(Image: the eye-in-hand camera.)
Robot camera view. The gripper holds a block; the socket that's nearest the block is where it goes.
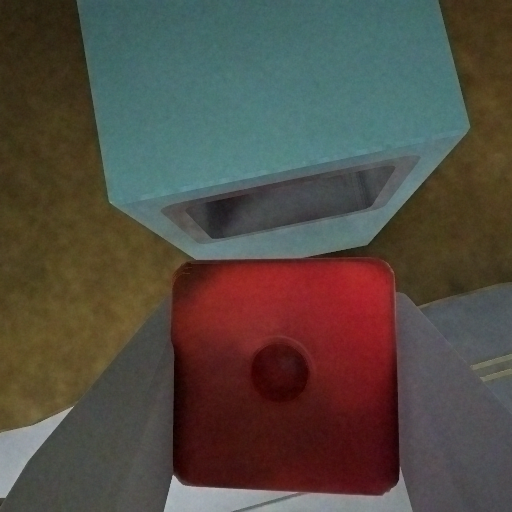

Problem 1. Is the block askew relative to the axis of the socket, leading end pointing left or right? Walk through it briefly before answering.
Leading end at (290, 266)
30 mm back along its center line: (290, 442)
If it were straight, that would be at (325, 440)
The difference has a component of 34.1 px left
At about 5.91 px/mm, that's 34.1 / 5.91 = 5.8 mm
Its tail end leans asin(5.8 / 30) = 11° that way, so its leading end points right
So: Right

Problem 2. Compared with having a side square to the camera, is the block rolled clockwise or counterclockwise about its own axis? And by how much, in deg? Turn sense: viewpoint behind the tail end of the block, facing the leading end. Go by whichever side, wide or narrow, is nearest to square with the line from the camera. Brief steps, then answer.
Across its leading end, its midline runs from (198, 267) to (386, 265)
Square to the camera, that would run from (196, 266) to (385, 266)
So it's rolled about 6° counterclockwise
So: 6 degrees counterclockwise

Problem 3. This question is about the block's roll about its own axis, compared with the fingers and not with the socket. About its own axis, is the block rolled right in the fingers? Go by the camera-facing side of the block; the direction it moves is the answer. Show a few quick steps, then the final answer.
Across its leading end, its midline runs from (198, 267) to (386, 265)
Square in the fingers, that would run from (196, 266) to (384, 266)
So it's rolled about 7° left
So: No

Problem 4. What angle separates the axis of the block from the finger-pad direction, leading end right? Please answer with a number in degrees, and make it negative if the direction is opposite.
0

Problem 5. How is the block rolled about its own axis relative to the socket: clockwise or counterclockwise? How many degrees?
6 degrees counterclockwise

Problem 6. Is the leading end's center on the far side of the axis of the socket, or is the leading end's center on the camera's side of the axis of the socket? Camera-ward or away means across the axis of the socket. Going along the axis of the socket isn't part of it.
Camera's side

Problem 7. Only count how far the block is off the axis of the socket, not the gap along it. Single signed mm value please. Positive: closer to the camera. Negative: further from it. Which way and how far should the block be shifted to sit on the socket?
-4.9

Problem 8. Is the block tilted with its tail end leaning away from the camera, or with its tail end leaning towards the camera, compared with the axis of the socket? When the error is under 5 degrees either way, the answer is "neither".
neither

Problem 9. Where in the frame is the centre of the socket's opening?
(290, 208)

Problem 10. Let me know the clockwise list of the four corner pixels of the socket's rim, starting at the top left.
(181, 207), (399, 162), (370, 208), (213, 240)

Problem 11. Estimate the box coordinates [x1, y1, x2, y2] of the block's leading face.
[169, 254, 392, 274]

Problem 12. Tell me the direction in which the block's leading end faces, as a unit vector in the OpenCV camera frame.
[0.00, -0.99, 0.11]

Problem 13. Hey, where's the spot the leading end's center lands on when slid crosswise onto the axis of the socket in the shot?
(302, 266)

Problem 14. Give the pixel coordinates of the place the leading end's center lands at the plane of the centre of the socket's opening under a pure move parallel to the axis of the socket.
(277, 205)
